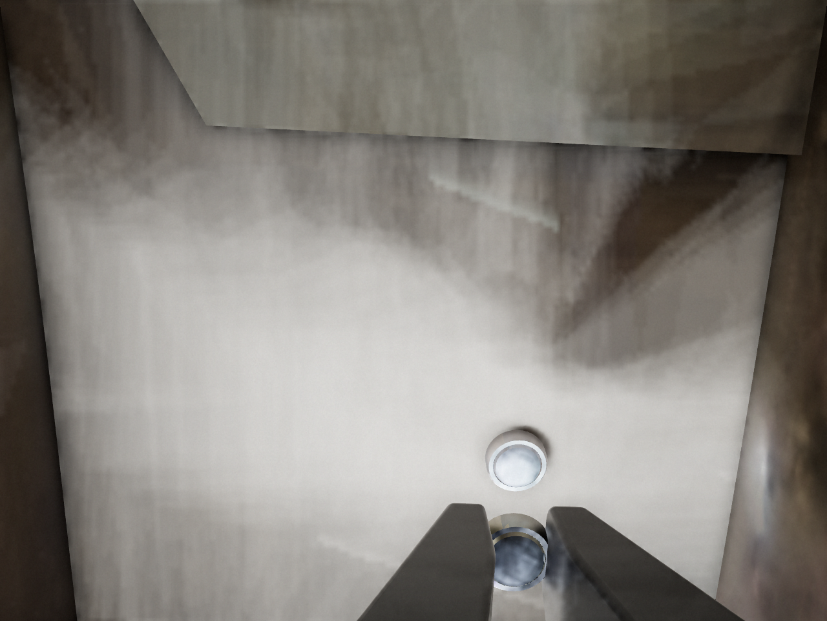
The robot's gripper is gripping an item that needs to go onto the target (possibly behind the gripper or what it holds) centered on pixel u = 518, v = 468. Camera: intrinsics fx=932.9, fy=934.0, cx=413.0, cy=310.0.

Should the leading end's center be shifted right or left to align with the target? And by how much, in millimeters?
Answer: right, 2.9 mm
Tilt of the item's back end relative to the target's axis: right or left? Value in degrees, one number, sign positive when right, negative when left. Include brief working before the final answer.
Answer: Leading end at [512, 545]
10 mm back along its center line: [521, 595]
If it were straight, that would be at [523, 600]
The difference has a component of 0.5 px left
At about 9.5 px/mm, that's 0.5 / 9.5 = 0.1 mm
Its back end leans asin(0.1 / 10) = 1° that way, so its leading end points right
Answer: -1
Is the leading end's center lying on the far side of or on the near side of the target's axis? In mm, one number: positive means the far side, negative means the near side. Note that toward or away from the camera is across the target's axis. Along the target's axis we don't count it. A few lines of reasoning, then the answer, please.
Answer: Leading end at [512, 545], target at [518, 468]
Gap along the axis ≈ 24.5 mm
Pushed straight on, it lands at [491, 443]
Its miss has a component of 29.5 px to the near side
Scale that way ≈ 6.26 px/mm
Offset = 29.5 / 6.26 = 4.7 mm
Answer: -4.7
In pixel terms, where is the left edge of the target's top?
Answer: [488, 474]
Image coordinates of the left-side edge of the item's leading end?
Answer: [474, 553]
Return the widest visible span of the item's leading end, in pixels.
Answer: 76 px
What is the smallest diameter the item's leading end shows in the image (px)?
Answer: 67 px
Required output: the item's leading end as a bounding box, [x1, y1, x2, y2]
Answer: [474, 511, 550, 579]
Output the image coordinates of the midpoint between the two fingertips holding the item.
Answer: [502, 547]
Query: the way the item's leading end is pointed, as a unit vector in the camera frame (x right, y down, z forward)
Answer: [0.00, -0.28, 0.96]
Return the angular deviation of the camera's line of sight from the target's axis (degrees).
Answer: 31°
